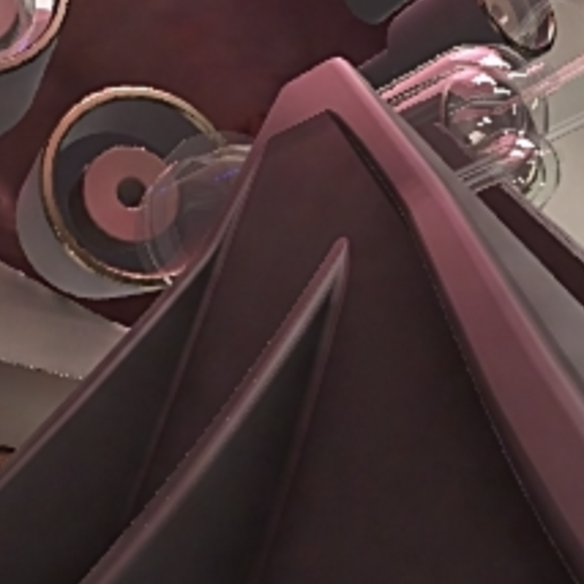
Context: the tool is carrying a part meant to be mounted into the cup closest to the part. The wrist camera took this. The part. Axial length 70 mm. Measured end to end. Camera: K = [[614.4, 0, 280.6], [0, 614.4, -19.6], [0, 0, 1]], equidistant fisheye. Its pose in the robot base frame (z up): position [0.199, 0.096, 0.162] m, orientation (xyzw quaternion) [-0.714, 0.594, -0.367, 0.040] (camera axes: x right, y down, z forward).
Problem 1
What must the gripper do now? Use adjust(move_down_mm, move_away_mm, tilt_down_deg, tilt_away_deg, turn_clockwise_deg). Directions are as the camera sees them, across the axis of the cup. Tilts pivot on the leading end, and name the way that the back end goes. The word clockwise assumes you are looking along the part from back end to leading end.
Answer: adjust(-13.1, -2.2, -1, -9, 0)
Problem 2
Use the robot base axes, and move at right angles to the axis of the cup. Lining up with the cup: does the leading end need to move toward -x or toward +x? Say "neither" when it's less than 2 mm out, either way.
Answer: +x
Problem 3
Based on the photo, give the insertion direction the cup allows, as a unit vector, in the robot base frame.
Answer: [0.00, 0.00, -1.00]
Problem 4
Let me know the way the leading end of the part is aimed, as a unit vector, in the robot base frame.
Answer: [-0.07, 0.14, -0.99]
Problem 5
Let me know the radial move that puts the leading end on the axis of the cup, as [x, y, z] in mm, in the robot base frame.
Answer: [9.2, 9.5, 0.0]
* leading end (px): (198, 237)
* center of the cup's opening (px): (145, 183)
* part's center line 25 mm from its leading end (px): (284, 203)
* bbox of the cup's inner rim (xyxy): [55, 97, 230, 274]
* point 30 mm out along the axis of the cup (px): (207, 138)
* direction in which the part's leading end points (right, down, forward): [-0.59, 0.51, 0.62]
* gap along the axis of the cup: 4.2 mm
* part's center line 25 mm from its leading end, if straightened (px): (263, 212)
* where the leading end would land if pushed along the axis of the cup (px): (190, 240)
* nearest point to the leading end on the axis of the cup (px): (152, 179)
